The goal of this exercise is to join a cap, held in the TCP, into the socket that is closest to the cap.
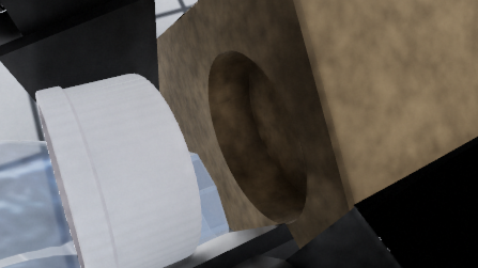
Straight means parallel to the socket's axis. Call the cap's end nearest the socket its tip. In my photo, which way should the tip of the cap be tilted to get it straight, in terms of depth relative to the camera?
Toward the camera
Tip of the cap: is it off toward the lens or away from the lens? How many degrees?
Away from the lens, 8°
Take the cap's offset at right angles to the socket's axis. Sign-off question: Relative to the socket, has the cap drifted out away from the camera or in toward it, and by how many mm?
In toward the camera, 1.8 mm
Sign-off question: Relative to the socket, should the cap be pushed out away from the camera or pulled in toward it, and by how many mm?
Out away from the camera, 1.8 mm
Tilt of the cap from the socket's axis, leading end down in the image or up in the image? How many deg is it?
Down, 1°
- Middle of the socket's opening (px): (247, 136)
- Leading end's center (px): (158, 161)
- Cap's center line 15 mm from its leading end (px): (70, 189)
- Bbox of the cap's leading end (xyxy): [125, 72, 206, 253]
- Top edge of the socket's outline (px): (216, 56)
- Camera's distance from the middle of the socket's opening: 6.8 cm
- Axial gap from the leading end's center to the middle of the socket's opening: 0.0172 m
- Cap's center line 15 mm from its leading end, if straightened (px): (71, 190)
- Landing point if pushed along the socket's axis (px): (249, 131)
